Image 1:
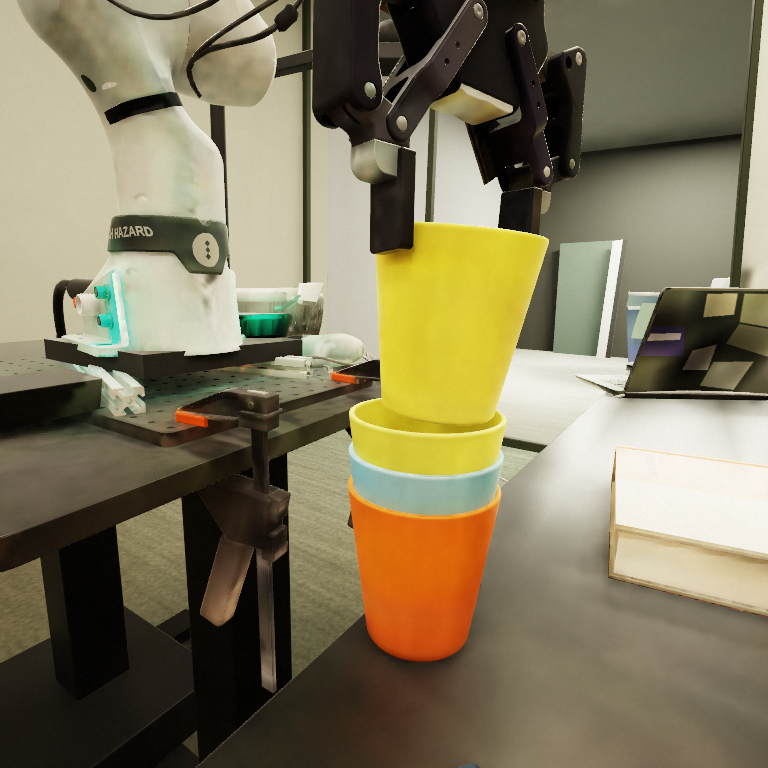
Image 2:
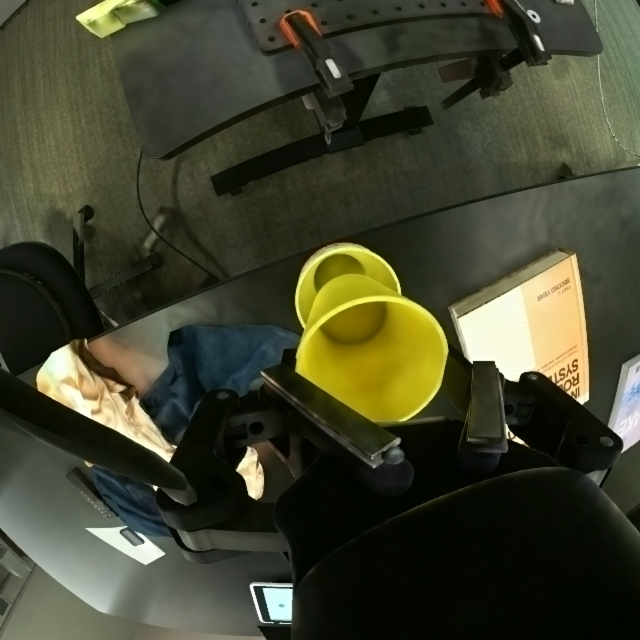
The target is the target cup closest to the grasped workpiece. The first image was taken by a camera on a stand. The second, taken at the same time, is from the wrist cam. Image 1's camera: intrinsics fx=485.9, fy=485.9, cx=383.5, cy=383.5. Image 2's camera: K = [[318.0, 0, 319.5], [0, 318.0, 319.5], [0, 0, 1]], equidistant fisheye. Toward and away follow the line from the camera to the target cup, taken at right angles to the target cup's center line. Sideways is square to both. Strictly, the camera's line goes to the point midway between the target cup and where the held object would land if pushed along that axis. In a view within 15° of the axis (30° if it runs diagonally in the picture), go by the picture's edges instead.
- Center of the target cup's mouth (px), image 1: (426, 412)
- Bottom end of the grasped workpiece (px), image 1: (437, 408)
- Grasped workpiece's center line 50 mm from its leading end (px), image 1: (449, 307)
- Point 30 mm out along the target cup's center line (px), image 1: (429, 353)
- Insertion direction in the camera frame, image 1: [-0.03, 0.98, 0.19]
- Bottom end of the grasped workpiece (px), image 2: (350, 310)
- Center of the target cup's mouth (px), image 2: (349, 301)
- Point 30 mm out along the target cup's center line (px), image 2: (354, 313)
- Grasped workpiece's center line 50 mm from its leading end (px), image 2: (362, 341)
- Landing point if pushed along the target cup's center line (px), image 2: (350, 309)
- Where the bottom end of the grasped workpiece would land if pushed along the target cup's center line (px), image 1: (436, 414)

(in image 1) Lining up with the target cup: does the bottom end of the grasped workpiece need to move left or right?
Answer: Left

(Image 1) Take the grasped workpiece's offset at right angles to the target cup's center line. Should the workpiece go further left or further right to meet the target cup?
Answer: left

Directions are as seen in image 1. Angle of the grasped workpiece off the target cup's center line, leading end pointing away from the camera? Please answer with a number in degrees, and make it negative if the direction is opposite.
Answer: 2.0

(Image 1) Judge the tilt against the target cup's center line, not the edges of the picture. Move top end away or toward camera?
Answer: away

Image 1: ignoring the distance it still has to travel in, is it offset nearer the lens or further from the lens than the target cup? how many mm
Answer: nearer the lens, 3.6 mm

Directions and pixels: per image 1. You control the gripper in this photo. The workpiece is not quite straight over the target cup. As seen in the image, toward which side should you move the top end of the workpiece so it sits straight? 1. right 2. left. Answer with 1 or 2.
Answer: 2

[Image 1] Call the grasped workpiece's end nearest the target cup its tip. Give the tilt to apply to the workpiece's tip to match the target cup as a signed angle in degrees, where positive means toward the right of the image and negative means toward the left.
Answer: +4.1°

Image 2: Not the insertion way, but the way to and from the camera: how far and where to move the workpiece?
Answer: 6.0 mm closer to the camera
